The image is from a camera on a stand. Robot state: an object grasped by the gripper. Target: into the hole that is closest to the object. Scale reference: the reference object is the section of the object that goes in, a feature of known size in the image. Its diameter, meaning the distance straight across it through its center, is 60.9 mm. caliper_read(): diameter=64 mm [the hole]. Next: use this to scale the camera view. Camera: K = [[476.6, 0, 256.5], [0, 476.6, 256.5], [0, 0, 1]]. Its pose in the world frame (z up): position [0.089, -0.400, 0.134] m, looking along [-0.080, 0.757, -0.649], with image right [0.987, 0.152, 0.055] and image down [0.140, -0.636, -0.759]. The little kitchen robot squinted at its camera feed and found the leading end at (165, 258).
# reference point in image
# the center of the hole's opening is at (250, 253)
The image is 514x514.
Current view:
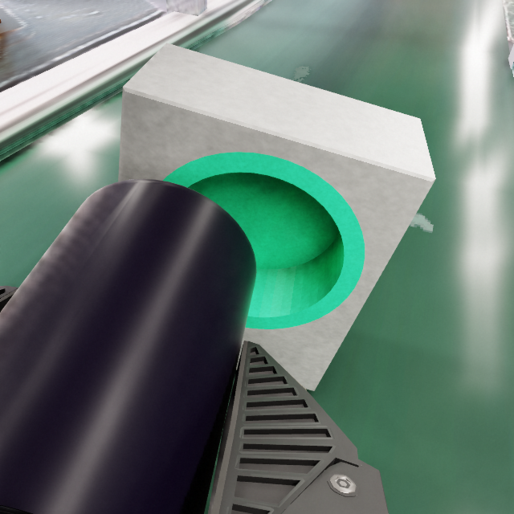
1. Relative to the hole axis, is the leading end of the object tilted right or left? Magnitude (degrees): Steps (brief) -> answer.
Leading end at (165, 258)
50 mm back along its center line: (105, 388)
If it were straight, that would be at (104, 387)
The difference has a component of 1.3 px right
At about 4.09 px/mm, that's 1.3 / 4.09 = 0.3 mm
Its tail end leans asin(0.3 / 50) = 0° that way
Answer: 0 deg
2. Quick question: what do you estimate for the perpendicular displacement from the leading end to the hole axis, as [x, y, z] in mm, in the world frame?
[26.4, 0.0, -3.6]
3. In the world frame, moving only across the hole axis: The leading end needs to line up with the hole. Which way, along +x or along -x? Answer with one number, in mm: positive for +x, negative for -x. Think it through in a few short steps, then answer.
Move right ≈ 26.4 mm, along [0.96, 0.00, -0.27]
Move to the far side ≈ -3.6 mm, along [-0.27, 0.00, -0.96]
x: 26.4 × 0.96 + -3.6 × -0.27 = 26.3 mm
Answer: 26.3
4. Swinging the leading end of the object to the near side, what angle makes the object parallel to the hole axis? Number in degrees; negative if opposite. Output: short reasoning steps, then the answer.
Leading end at (165, 258)
50 mm back along its center line: (105, 388)
If it were straight, that would be at (104, 387)
The difference has a component of 1.1 px to the far side
At about 2.13 px/mm, that's 1.1 / 2.13 = 0.5 mm
Its tail end leans asin(0.5 / 50) = 1° that way, so its leading end points to the near side
Answer: -1
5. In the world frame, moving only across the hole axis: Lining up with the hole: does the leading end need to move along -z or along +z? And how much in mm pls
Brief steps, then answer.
Move right ≈ 26.4 mm, along [0.96, 0.00, -0.27]
Move to the far side ≈ -3.6 mm, along [-0.27, 0.00, -0.96]
z: 26.4 × -0.27 + -3.6 × -0.96 = -3.7 mm
Answer: -z, 3.7 mm
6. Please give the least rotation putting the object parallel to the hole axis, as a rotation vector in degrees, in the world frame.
[-1, 0, 0]
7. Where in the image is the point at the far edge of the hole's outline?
(225, 310)
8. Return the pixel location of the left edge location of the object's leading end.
(74, 226)
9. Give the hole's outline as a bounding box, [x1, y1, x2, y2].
[161, 172, 343, 317]
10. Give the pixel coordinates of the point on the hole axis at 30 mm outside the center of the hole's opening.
(234, 316)
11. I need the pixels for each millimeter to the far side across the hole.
2.2
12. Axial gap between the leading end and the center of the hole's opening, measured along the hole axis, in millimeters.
12.7 mm
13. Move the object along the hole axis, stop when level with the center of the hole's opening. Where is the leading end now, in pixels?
(175, 235)
